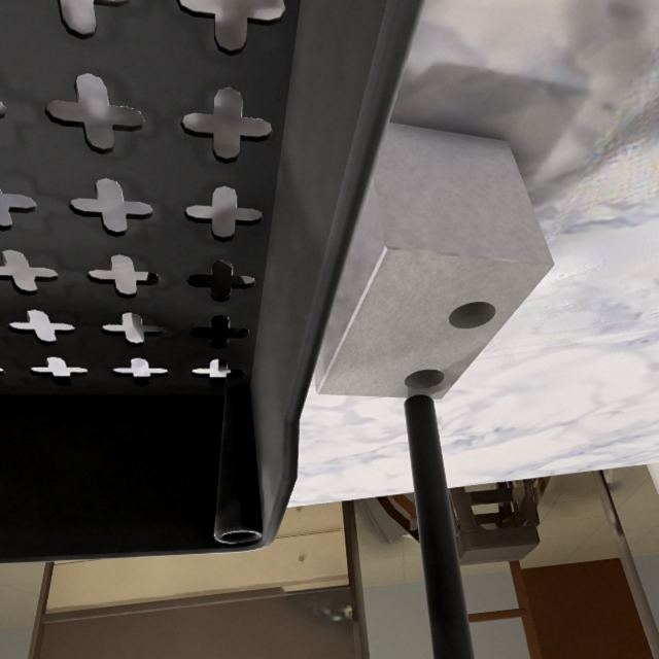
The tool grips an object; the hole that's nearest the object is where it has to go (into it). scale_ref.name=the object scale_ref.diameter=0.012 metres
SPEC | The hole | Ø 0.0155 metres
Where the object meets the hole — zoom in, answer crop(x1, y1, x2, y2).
crop(310, 320, 510, 520)
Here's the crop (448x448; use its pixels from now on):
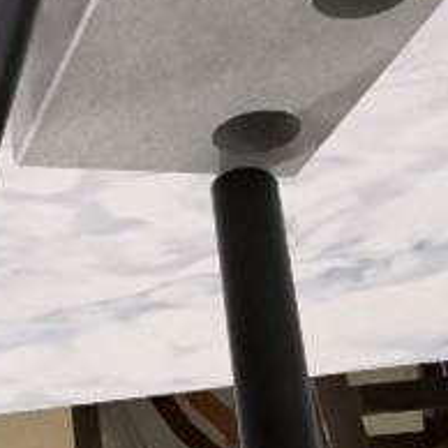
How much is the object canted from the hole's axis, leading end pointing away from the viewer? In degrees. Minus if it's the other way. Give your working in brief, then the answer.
If it were straight, the object would be seen about 64° from end-on
It's seen about 57° from end-on
Its back end leans 64 - 57 = 7° toward the viewer, so its leading end points away from the viewer
Answer: 7
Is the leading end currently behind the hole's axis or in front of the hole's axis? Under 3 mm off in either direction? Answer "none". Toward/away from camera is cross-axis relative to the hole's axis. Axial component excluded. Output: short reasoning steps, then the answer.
Leading end at (243, 184), hole at (256, 132)
Gap along the axis ≈ 4.2 mm
Pushed straight in, it lands at (239, 163)
Its miss has a component of 27.2 px away from the viewer
Scale that way ≈ 2.6 px/mm
Offset = 27.2 / 2.6 = 10.5 mm
Answer: Behind
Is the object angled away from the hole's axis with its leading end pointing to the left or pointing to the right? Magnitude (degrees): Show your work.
Leading end at (243, 184)
30 mm back along its center line: (265, 338)
If it were straight, that would be at (273, 347)
The difference has a component of 7.0 px to the left
At about 6.14 px/mm, that's 7.0 / 6.14 = 1.1 mm
Its back end leans asin(1.1 / 30) = 2° that way, so its leading end points to the right
Answer: 2 deg right
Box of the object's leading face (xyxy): [209, 165, 277, 202]
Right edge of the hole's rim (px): (302, 124)
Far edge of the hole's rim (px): (260, 153)
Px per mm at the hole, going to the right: 5.9
